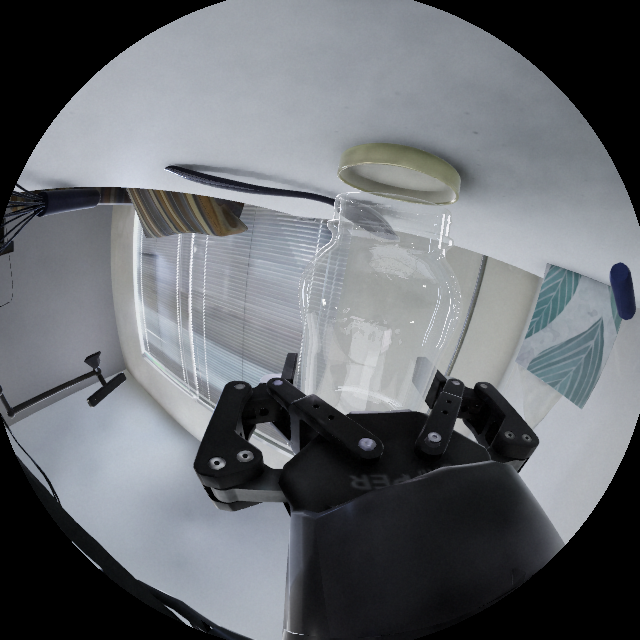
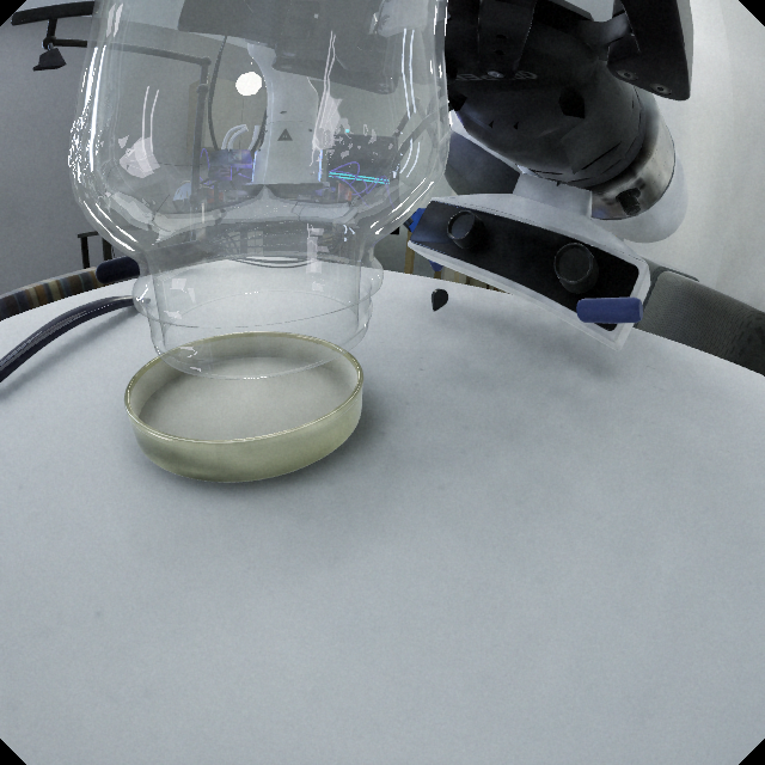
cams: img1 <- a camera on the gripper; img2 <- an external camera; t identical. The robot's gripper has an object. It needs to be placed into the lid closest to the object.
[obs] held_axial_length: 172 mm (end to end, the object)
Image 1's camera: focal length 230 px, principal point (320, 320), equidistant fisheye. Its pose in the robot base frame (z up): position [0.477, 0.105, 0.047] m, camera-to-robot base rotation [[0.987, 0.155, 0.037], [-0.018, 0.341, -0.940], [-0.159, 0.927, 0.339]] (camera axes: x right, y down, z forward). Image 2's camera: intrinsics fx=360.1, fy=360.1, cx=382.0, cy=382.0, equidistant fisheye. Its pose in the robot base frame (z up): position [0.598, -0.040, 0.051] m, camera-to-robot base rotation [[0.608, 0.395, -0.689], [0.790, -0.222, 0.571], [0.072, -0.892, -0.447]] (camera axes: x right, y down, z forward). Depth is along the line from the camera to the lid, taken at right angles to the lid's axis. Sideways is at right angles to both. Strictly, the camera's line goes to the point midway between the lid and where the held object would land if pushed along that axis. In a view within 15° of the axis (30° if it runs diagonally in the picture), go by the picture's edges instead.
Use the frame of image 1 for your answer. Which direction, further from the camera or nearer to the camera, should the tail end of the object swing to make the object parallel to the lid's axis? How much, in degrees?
4 degrees nearer
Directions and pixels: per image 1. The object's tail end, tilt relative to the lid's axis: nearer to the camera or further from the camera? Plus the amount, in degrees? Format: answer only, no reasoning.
4 degrees further
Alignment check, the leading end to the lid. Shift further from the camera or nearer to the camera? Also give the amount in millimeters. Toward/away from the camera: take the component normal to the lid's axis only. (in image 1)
7.5 mm further
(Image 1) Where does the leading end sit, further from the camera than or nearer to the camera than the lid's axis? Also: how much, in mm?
7.5 mm nearer
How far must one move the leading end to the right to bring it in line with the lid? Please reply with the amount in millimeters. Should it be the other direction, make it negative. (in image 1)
0.7
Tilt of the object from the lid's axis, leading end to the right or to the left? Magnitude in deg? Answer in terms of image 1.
4 degrees left
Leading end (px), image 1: (393, 203)
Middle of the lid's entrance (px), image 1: (397, 187)
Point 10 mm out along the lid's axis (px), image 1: (395, 204)
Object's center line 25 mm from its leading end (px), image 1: (388, 251)
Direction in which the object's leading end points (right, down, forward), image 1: [0.07, -0.92, -0.39]
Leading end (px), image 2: (260, 323)
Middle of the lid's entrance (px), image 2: (241, 370)
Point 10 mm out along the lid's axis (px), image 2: (238, 335)
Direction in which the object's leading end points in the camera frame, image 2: [-0.08, 0.84, 0.53]
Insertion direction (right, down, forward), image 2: [-0.07, 0.89, 0.45]
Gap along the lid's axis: 11.3 mm
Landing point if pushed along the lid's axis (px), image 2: (262, 362)
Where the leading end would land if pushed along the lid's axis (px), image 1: (397, 182)
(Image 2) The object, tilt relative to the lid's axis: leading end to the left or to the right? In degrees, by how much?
2 degrees right
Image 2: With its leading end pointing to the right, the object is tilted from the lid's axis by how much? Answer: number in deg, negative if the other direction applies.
2
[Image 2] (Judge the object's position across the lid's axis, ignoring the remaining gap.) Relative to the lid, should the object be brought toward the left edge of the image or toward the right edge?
It should be brought toward the left edge.
